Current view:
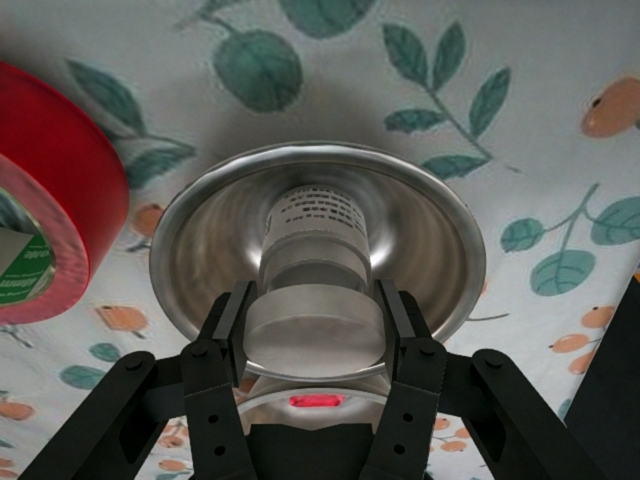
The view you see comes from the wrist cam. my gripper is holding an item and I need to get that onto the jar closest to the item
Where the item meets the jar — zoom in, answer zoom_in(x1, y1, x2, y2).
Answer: zoom_in(240, 190, 450, 400)
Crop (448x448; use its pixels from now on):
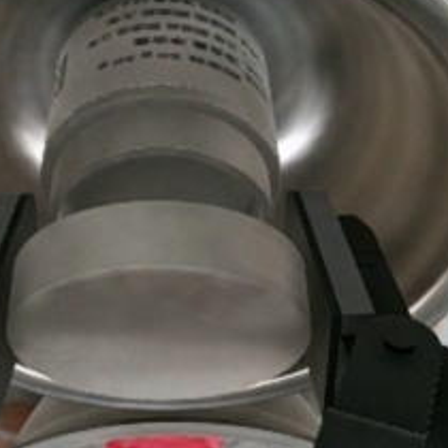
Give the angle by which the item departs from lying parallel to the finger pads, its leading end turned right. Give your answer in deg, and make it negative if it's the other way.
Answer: 0
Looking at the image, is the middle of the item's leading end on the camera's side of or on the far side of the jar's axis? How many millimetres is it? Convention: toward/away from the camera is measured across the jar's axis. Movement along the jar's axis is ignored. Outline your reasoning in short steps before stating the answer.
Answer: Leading end at (159, 279), jar at (160, 231)
Gap along the axis ≈ 12.9 mm
Pushed straight on, it lands at (160, 224)
Its miss has a component of 6.5 px towards the camera
Scale that way ≈ 3.61 px/mm
Offset = 6.5 / 3.61 = 1.8 mm
Answer: 1.8 mm to the camera's side
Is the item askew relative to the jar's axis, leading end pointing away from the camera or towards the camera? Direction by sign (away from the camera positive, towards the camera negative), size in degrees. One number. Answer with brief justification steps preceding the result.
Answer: Leading end at (159, 279)
10 mm back along its center line: (159, 332)
If it were straight, that would be at (159, 326)
The difference has a component of 6.9 px away from the camera
At about 3.6 px/mm, that's 6.9 / 3.6 = 1.9 mm
Its rear end leans asin(1.9 / 10) = 11° that way, so its leading end points towards the camera
Answer: -11
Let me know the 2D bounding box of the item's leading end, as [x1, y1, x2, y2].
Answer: [14, 199, 304, 340]
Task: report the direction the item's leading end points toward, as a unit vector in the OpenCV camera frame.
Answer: [0.00, -0.78, 0.63]
